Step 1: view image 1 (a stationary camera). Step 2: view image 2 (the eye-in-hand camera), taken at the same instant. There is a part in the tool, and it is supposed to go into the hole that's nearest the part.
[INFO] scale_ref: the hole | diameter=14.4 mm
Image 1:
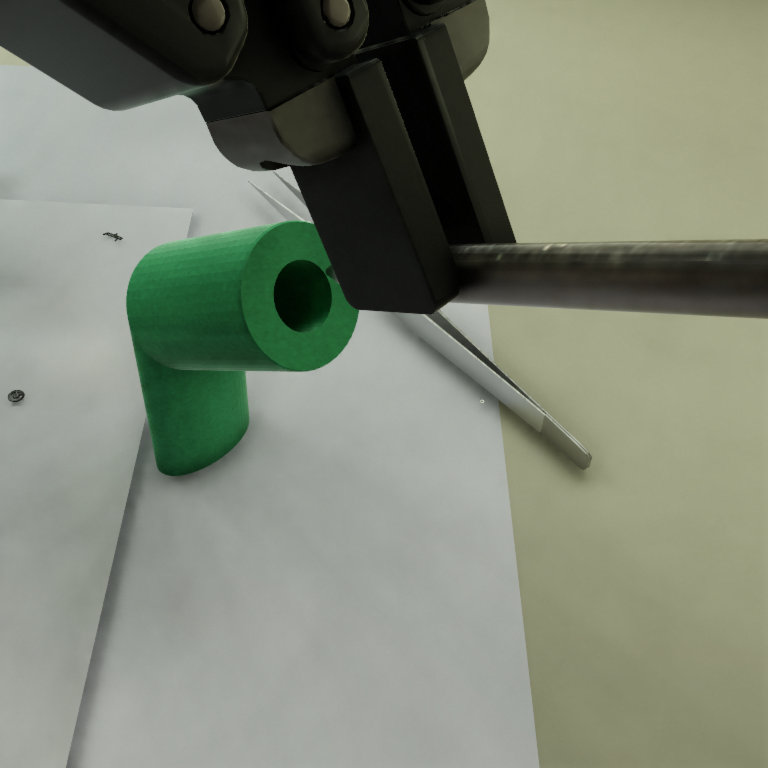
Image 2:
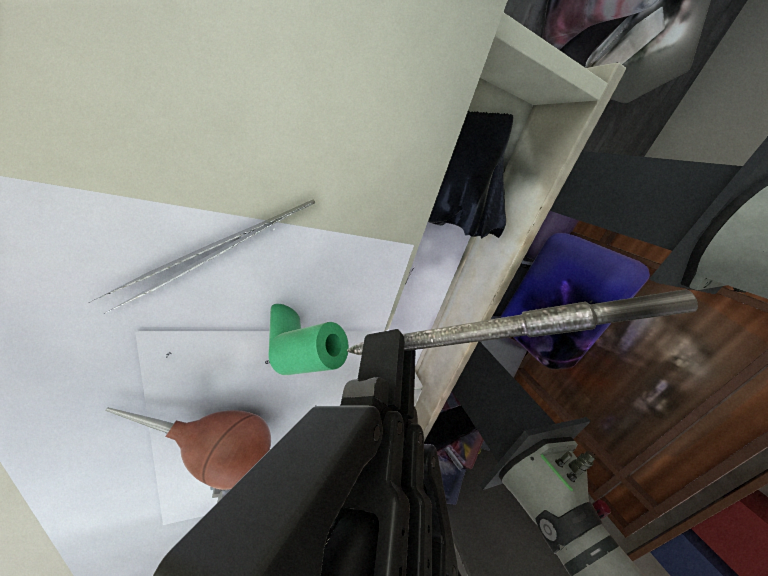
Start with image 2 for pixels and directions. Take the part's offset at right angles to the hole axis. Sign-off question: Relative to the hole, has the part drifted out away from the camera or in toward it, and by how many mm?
In toward the camera, 2 mm

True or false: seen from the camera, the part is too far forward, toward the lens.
True

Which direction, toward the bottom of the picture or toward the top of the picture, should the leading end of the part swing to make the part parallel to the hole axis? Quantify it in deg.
Down, 0.8°

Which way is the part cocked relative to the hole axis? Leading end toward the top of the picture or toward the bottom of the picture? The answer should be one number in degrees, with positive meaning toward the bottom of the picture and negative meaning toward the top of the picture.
-0.8

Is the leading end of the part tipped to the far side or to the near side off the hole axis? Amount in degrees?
Near side, 5.4°

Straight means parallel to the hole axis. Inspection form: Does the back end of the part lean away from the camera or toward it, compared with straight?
The back end leans 5.4° away from the camera.

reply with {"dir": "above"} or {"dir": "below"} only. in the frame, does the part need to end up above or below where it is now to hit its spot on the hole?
{"dir": "above"}
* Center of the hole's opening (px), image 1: (303, 296)
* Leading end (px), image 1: (328, 271)
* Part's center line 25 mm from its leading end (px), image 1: (415, 273)
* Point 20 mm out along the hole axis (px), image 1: (369, 290)
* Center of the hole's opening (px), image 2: (333, 345)
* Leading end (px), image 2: (347, 350)
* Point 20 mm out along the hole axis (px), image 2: (358, 340)
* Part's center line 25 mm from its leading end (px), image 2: (384, 345)
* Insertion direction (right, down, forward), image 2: [-0.84, 0.24, 0.49]
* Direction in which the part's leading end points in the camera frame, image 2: [-0.88, 0.22, 0.41]
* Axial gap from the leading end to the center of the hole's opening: 12 mm
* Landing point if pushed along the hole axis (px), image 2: (332, 353)
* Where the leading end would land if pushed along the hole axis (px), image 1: (288, 275)

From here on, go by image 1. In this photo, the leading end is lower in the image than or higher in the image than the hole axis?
Higher

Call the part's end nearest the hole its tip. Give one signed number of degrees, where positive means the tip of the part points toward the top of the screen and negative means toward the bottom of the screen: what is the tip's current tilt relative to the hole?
4.2

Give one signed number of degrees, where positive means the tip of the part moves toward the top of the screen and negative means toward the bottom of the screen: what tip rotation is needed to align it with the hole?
-4.2
